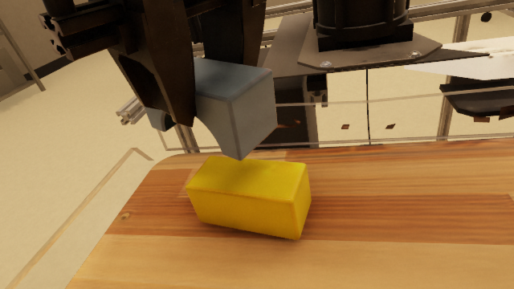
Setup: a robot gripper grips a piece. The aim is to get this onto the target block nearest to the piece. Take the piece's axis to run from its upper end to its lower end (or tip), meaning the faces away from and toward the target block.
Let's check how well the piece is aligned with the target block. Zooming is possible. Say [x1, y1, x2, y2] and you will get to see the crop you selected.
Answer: [110, 29, 370, 289]
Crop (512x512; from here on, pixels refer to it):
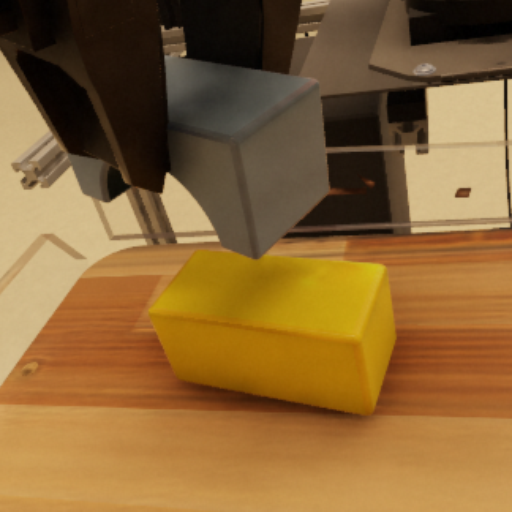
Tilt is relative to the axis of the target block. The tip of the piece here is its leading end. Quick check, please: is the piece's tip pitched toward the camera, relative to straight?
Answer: No
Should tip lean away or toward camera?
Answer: toward
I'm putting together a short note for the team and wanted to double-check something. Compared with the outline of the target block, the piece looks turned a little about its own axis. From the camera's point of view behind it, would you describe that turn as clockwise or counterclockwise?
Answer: Clockwise
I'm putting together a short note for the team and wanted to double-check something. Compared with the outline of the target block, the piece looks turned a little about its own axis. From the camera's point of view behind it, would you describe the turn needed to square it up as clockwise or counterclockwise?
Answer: Counterclockwise
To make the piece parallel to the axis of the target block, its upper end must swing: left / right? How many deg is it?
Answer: 3 degrees left
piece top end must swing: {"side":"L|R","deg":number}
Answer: {"side":"L","deg":3}
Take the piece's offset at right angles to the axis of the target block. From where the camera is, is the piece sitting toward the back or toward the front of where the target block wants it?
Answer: back
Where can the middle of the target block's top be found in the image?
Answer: (264, 286)
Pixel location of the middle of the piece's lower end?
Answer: (200, 194)
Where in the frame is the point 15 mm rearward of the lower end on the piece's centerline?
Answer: (187, 142)
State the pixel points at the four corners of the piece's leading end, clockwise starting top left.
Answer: (81, 195), (160, 145), (332, 193), (258, 264)
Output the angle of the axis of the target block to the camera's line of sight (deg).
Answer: 52
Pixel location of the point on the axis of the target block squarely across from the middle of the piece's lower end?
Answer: (239, 201)
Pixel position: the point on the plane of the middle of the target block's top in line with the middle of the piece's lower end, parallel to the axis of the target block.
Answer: (228, 276)
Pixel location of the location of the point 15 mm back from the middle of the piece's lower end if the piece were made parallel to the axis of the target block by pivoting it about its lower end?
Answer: (183, 141)
